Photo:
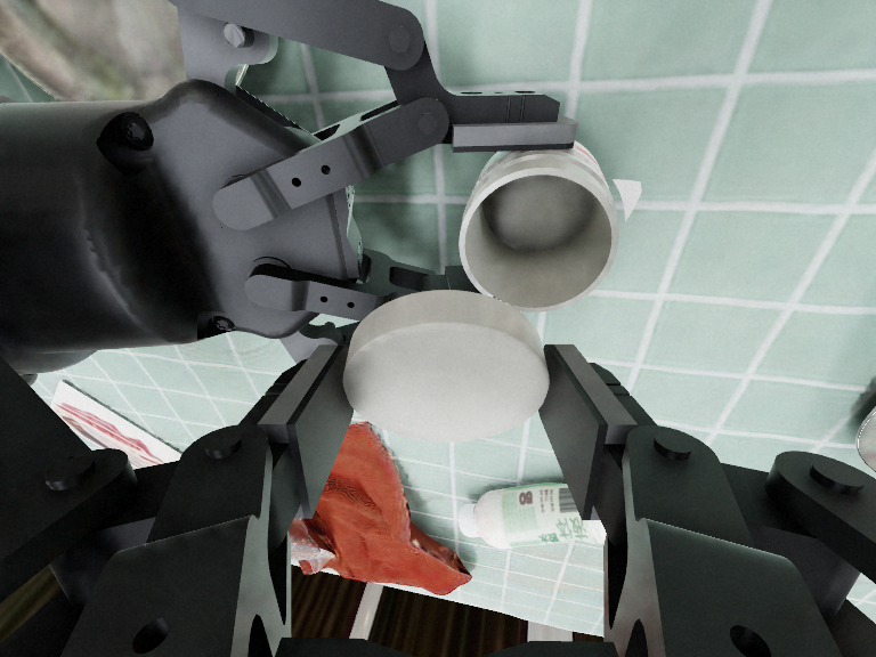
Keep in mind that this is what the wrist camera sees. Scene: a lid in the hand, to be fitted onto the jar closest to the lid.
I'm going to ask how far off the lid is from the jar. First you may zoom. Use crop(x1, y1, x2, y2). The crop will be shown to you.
crop(260, 80, 670, 490)
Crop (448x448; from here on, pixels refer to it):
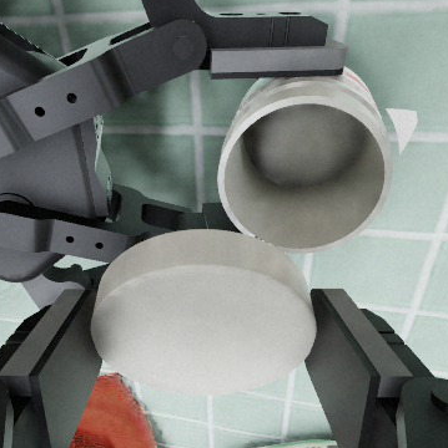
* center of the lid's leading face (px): (202, 306)
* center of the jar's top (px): (300, 184)
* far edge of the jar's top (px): (282, 252)
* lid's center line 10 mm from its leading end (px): (202, 339)
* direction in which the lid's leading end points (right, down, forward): [0.01, -0.73, 0.69]
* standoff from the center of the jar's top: 31 mm
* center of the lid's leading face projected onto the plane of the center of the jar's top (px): (222, 243)
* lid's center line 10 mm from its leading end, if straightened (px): (194, 334)

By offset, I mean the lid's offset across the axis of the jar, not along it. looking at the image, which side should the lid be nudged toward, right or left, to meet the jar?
right

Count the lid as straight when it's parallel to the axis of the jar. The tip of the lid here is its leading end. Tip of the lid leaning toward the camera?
Yes

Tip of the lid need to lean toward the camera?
No

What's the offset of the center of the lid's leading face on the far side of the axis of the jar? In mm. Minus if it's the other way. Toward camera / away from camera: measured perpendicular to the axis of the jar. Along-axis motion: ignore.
+24

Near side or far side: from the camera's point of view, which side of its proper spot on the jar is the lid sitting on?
Far side

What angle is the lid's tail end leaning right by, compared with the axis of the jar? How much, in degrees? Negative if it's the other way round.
+12.4

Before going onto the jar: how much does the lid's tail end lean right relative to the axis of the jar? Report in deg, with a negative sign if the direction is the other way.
+12.4
